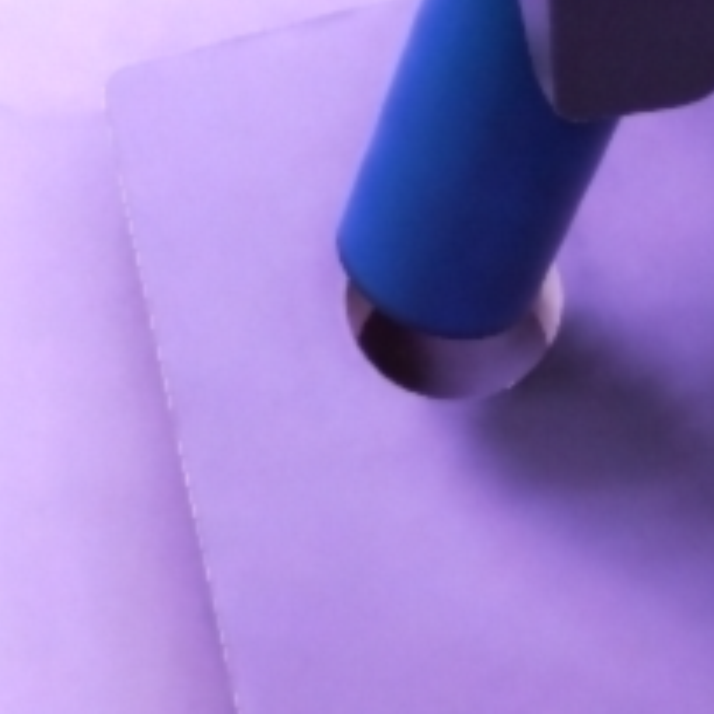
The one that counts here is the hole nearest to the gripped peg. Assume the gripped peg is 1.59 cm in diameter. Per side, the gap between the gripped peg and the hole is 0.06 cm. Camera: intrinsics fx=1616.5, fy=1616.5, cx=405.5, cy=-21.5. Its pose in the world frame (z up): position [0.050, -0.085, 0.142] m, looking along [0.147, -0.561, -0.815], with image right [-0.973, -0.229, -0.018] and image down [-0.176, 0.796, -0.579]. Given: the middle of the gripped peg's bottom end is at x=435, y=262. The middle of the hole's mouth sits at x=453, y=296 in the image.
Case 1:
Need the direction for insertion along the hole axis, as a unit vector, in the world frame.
[0.00, 0.00, -1.00]

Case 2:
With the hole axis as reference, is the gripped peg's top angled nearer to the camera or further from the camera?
further

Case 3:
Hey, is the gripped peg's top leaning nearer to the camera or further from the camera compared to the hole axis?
further

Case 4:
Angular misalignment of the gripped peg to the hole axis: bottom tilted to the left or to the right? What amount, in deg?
left, 17°

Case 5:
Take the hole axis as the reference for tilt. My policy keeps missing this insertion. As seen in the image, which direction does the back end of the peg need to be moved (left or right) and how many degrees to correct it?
Left, 17 degrees

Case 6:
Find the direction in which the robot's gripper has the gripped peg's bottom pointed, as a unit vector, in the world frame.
[0.21, 0.37, -0.90]

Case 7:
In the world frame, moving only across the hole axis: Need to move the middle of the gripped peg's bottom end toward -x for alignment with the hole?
yes

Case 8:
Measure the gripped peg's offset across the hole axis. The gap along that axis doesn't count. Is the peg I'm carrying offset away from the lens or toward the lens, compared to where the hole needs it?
It's offset toward the lens.
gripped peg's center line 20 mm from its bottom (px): x=518, y=63
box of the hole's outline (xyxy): [346, 200, 560, 399]
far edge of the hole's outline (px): x=453, y=200
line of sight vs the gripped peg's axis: 47°
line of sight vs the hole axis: 24°
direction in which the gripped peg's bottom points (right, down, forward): [-0.28, 0.78, 0.56]
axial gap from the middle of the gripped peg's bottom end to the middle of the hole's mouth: 9 mm
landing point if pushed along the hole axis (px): x=436, y=310
